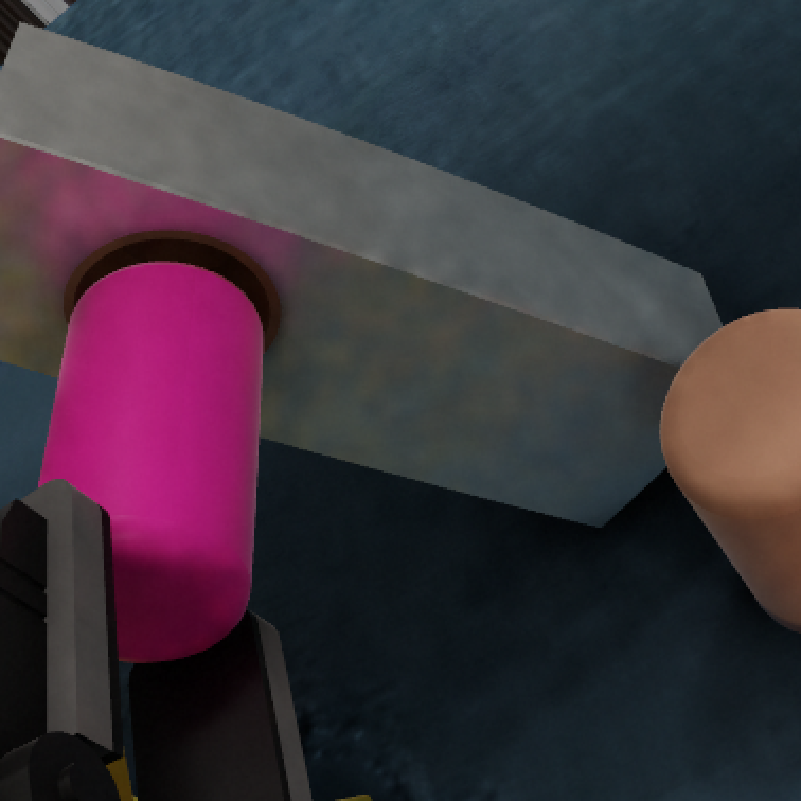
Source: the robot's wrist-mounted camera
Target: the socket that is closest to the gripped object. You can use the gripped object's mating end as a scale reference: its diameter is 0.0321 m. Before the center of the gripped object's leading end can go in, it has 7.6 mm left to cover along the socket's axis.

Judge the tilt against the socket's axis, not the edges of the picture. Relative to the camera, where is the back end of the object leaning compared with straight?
Toward the camera
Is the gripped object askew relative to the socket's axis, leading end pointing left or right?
left
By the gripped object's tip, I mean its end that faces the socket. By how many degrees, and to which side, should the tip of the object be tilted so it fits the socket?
2° to the right
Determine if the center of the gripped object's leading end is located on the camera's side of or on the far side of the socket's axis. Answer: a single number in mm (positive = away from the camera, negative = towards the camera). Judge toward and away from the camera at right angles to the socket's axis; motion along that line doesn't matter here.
-1.6
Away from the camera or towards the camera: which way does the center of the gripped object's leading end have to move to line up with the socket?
away
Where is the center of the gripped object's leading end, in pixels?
(165, 338)
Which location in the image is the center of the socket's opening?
(171, 313)
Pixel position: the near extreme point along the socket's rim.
(179, 238)
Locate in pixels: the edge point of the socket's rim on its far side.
(164, 379)
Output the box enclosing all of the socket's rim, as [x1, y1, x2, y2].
[73, 238, 269, 378]
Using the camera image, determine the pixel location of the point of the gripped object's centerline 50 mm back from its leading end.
(149, 591)
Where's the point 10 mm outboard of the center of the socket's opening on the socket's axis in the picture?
(167, 356)
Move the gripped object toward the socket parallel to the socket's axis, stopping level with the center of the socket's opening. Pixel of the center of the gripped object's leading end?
(169, 305)
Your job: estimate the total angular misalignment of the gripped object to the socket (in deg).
5 degrees
